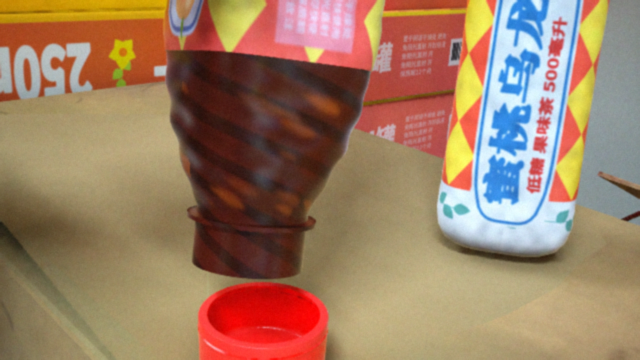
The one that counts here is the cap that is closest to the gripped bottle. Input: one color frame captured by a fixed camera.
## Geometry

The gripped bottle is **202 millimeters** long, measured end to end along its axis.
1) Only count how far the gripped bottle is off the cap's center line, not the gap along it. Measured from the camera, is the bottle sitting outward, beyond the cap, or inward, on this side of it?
Outward

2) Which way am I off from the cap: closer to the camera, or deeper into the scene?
Deeper into the scene.

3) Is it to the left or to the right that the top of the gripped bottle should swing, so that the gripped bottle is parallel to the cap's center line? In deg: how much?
4 deg left

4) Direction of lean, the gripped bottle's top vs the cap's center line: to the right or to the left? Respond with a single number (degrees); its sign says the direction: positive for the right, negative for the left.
4

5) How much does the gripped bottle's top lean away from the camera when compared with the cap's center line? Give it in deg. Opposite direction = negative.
13

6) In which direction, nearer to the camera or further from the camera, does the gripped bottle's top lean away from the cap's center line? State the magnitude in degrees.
13 deg further
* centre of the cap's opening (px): (263, 312)
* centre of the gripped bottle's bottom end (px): (247, 264)
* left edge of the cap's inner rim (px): (206, 311)
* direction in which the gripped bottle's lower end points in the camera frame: [-0.10, 0.99, 0.11]
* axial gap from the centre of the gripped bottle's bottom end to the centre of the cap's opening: 13.4 mm
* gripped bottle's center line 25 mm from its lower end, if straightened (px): (249, 188)
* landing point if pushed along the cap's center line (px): (246, 302)
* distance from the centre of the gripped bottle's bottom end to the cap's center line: 8.0 mm
